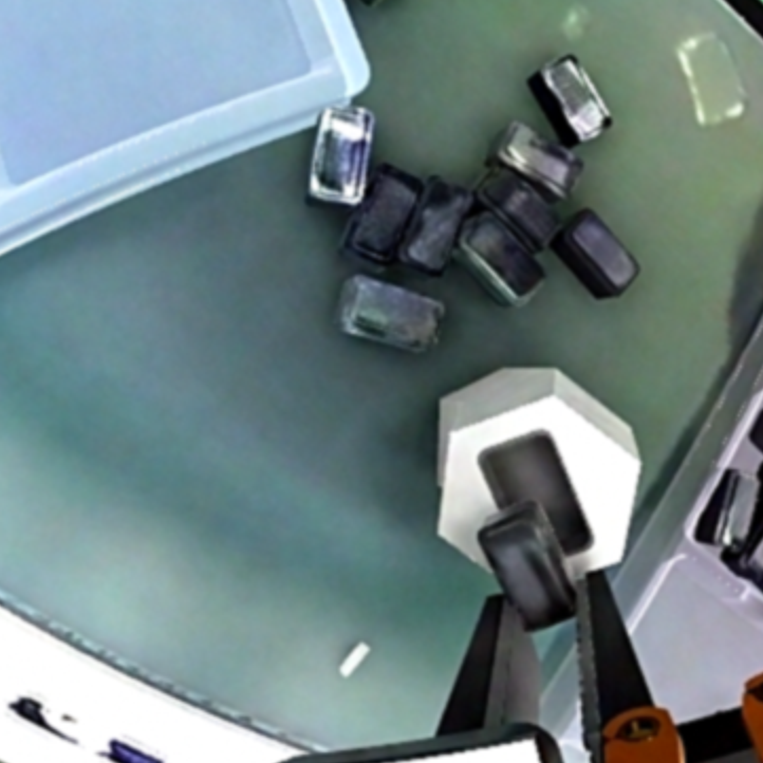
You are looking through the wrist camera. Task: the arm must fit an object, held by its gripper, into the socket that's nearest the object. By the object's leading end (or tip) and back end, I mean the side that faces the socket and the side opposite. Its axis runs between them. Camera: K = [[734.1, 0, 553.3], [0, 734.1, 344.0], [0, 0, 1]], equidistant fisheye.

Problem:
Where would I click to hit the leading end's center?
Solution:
x=532, y=558
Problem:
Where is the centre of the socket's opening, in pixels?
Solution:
x=536, y=501
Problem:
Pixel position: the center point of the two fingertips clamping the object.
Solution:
x=556, y=628
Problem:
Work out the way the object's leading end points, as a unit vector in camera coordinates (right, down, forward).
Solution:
[0.02, -0.02, 1.00]
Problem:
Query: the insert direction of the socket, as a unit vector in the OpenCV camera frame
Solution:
[0.02, -0.18, 0.98]
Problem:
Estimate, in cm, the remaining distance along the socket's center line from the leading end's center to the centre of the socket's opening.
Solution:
0.29 cm
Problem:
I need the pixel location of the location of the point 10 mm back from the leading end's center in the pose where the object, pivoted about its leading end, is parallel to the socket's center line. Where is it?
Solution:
x=530, y=578
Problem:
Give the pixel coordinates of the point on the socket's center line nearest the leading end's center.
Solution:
x=536, y=506
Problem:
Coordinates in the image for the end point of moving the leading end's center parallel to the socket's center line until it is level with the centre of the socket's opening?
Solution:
x=532, y=552
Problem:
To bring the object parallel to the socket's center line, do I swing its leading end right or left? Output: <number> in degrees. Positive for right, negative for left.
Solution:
-1
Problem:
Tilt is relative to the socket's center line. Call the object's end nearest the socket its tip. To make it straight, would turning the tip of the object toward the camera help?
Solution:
Yes
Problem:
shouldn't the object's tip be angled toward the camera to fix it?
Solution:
yes
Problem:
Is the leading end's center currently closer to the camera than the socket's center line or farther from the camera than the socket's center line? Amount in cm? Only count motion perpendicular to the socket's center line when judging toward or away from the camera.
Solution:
1.34 cm farther
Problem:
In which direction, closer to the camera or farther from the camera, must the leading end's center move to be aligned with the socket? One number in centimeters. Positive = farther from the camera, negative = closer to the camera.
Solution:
-1.34
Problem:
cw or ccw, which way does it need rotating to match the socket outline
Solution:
cw
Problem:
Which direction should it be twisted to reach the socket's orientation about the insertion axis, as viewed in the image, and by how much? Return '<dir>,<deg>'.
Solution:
clockwise,3
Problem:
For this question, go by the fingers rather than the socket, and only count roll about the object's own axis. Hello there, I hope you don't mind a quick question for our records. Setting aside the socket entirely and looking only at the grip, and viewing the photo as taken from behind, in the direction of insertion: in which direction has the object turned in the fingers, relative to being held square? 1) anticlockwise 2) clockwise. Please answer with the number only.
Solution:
1
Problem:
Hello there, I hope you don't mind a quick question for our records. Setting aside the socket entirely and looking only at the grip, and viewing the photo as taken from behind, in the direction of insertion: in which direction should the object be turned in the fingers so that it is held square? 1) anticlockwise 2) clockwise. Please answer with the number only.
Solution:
2
